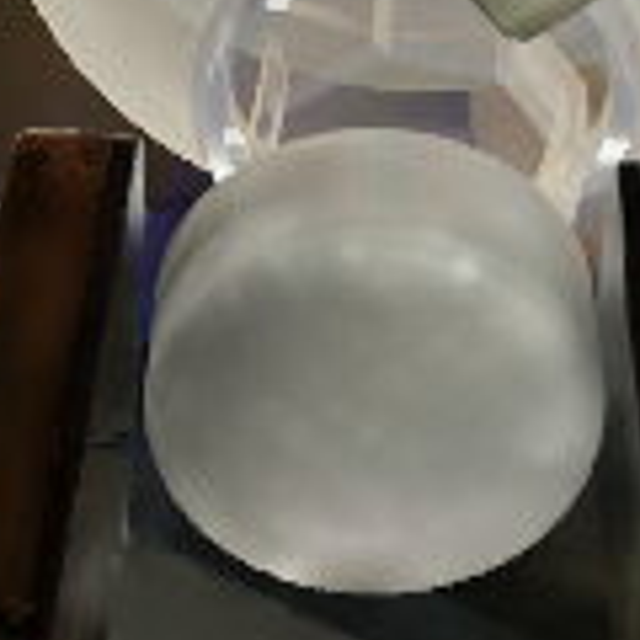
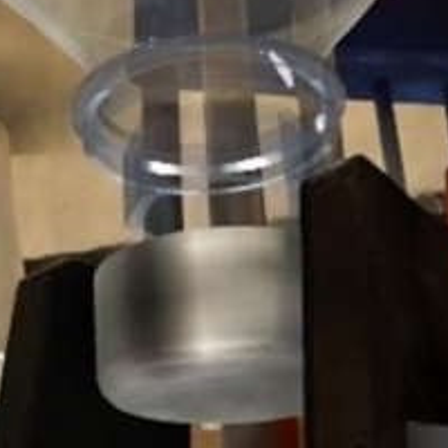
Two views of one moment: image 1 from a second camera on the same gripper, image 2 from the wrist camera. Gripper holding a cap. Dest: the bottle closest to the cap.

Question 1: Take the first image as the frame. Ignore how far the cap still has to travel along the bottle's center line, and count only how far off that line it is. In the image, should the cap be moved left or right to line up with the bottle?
Right
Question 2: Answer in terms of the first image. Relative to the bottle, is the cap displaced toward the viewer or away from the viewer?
Away from the viewer
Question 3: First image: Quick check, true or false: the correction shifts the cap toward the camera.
True
